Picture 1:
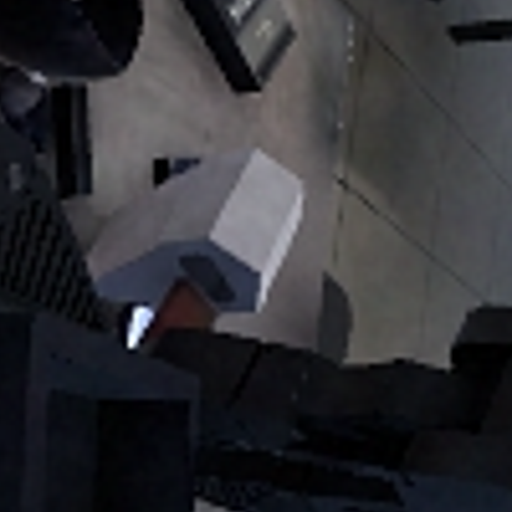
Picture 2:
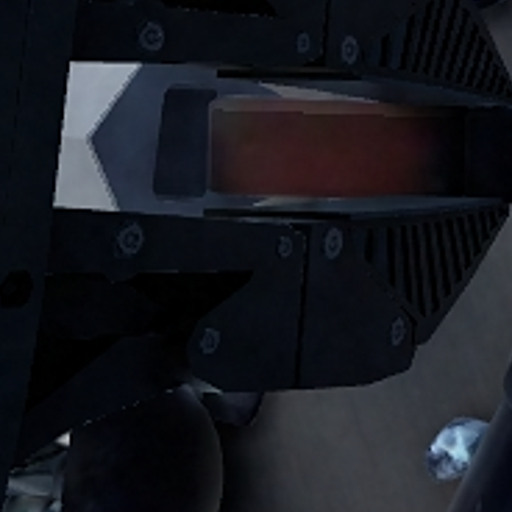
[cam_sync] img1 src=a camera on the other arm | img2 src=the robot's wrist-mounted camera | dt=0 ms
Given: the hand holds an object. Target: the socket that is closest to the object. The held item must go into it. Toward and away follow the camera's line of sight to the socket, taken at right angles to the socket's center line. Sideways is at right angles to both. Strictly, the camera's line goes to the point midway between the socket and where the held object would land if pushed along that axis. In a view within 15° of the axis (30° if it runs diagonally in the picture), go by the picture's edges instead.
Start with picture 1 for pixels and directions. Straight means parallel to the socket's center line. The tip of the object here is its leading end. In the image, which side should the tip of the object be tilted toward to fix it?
Left
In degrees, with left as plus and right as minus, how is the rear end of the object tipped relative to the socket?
+4°
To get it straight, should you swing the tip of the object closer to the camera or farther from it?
farther
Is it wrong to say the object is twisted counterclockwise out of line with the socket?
No
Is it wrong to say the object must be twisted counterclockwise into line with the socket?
Yes
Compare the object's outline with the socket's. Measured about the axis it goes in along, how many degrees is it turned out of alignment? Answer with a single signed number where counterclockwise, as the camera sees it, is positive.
+7 degrees
